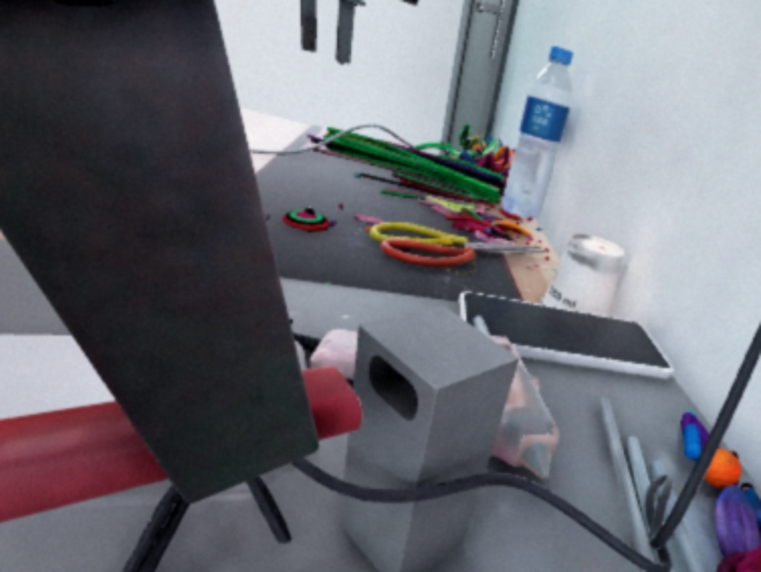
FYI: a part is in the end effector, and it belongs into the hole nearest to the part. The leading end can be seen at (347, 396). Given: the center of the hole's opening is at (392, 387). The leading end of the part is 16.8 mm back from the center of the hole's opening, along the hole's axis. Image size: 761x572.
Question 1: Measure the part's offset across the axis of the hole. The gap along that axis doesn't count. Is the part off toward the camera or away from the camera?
toward the camera

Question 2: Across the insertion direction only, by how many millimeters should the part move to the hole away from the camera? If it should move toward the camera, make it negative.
+5.2 mm

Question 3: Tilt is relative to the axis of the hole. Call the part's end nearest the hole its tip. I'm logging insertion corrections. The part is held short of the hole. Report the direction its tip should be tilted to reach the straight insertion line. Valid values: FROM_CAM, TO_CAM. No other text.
FROM_CAM

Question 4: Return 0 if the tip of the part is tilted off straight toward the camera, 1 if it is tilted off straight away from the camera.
0

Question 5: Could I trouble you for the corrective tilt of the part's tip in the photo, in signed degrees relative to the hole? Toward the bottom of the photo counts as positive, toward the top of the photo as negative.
-7°

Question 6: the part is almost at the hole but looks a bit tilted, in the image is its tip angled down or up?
its tip is angled down.
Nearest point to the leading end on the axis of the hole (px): (340, 405)
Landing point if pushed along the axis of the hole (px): (399, 379)
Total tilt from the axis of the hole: 9 deg
